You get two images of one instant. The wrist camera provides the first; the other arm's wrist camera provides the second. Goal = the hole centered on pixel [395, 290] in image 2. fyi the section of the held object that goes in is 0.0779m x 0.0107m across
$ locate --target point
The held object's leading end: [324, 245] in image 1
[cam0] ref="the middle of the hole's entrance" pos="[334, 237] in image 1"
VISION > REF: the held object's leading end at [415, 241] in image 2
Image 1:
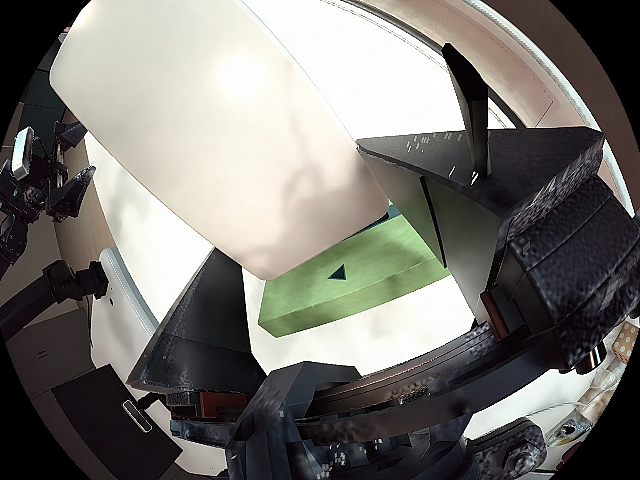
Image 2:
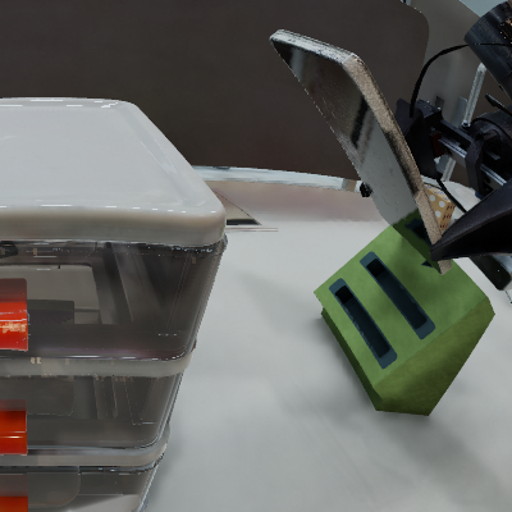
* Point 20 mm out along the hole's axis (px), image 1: [320, 215]
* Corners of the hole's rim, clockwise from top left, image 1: [286, 254], [385, 208], [390, 217], [284, 264]
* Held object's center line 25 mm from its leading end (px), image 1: [292, 213]
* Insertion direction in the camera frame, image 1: [0.48, 0.71, 0.52]
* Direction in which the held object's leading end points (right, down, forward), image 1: [0.57, 0.58, 0.58]
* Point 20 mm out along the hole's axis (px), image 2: [384, 274]
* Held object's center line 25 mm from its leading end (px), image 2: [406, 217]
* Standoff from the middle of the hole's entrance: 21.8 mm
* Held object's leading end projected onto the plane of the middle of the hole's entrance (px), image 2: [427, 260]
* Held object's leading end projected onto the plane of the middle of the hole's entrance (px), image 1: [342, 272]

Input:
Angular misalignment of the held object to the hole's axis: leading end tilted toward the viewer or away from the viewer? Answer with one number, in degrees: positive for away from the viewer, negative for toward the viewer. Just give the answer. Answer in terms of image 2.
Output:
5.6

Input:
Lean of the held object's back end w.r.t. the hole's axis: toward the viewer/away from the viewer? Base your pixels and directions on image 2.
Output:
Toward

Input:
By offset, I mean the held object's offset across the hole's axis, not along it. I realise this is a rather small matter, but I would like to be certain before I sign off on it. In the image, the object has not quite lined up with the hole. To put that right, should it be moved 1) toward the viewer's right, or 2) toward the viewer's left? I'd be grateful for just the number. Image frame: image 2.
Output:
2

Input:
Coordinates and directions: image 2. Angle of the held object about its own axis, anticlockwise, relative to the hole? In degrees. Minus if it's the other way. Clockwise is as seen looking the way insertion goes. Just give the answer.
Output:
2.1

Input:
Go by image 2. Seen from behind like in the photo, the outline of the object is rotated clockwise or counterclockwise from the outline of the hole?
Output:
counterclockwise

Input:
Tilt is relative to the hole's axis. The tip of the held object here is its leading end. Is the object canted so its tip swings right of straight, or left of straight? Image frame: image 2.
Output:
Left

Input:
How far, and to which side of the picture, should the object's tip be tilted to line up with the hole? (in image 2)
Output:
7.6° to the right

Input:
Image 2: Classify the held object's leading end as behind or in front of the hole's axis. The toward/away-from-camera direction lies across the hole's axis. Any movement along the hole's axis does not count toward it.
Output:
Behind

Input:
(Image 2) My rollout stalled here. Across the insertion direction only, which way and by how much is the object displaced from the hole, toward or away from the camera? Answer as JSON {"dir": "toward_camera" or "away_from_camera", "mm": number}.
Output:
{"dir": "away_from_camera", "mm": 6.9}

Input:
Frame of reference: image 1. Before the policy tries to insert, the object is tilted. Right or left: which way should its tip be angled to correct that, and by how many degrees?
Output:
Left, 8.1 degrees
